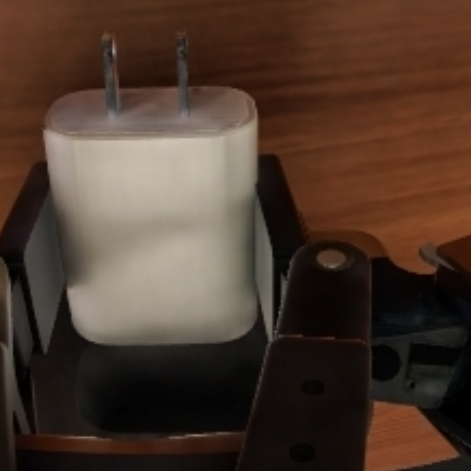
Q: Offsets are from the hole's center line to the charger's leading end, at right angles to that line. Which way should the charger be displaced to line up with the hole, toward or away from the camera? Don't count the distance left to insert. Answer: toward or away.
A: toward
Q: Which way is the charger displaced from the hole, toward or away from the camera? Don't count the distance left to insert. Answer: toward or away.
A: away
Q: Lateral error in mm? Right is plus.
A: -2 mm
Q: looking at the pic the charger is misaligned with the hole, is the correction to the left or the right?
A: to the right
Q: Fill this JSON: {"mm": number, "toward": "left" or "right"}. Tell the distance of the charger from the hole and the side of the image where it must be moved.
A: {"mm": 2, "toward": "right"}
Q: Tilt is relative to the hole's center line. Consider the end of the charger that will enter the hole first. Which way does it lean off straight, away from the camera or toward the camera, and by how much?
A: Toward the camera, 8°
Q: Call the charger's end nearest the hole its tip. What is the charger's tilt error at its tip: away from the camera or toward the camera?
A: The tip is off by 8° toward the camera.
